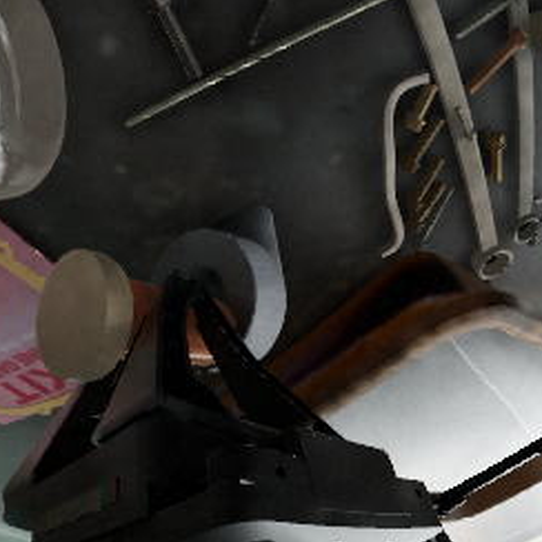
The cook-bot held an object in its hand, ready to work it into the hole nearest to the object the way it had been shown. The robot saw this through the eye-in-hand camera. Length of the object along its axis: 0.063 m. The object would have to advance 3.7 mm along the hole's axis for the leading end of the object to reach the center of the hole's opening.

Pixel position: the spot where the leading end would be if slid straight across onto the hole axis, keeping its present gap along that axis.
(188, 298)

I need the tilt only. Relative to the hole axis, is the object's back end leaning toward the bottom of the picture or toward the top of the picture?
Up

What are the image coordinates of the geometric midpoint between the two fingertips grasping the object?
(166, 308)

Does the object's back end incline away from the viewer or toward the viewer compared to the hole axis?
Away

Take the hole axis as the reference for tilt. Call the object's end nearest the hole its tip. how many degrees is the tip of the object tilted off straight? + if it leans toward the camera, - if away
+2.1°

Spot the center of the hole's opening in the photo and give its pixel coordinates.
(194, 299)

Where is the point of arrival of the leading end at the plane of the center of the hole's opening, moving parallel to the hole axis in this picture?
(216, 332)

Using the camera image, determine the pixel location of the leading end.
(210, 331)

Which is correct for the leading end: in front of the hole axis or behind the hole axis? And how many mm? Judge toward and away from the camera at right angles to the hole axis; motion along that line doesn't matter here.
13.2 mm in front

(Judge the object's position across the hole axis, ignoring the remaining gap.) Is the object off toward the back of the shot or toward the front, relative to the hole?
Toward the front

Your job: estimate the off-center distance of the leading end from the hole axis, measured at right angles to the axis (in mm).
17.9
